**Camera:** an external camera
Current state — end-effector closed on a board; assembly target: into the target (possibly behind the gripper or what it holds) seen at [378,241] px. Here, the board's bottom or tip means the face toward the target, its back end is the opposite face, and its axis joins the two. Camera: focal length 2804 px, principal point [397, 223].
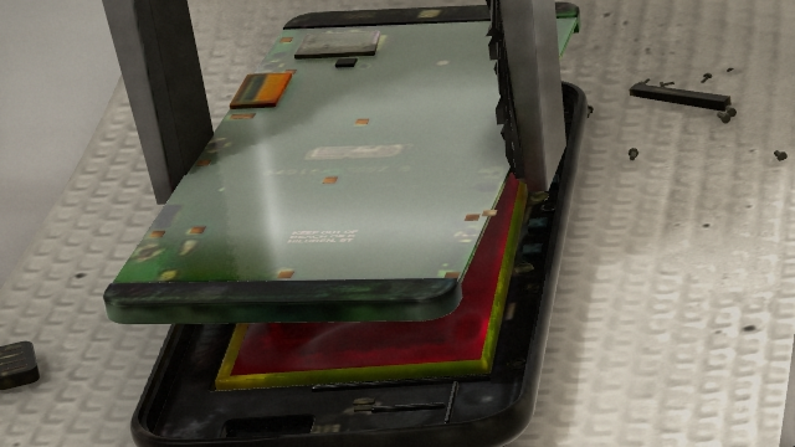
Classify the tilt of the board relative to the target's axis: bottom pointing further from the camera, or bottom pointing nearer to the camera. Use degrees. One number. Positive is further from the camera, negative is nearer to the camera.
-1
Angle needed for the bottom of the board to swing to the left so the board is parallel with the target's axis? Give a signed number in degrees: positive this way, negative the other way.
-1
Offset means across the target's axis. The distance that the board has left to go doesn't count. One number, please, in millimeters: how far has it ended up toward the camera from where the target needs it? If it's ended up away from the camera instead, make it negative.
-12.3 mm
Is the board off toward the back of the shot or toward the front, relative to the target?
Toward the back
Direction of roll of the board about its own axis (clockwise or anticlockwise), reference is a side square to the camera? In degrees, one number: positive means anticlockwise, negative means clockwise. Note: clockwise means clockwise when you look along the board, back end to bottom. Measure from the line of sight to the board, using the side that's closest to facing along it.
-17
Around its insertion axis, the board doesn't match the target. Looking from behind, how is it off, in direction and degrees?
Clockwise by 5°
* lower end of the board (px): [364, 157]
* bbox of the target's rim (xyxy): [125, 76, 584, 445]
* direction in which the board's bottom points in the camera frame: [0.14, 0.89, 0.43]
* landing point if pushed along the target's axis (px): [374, 213]
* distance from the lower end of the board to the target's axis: 0.0123 m
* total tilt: 1°
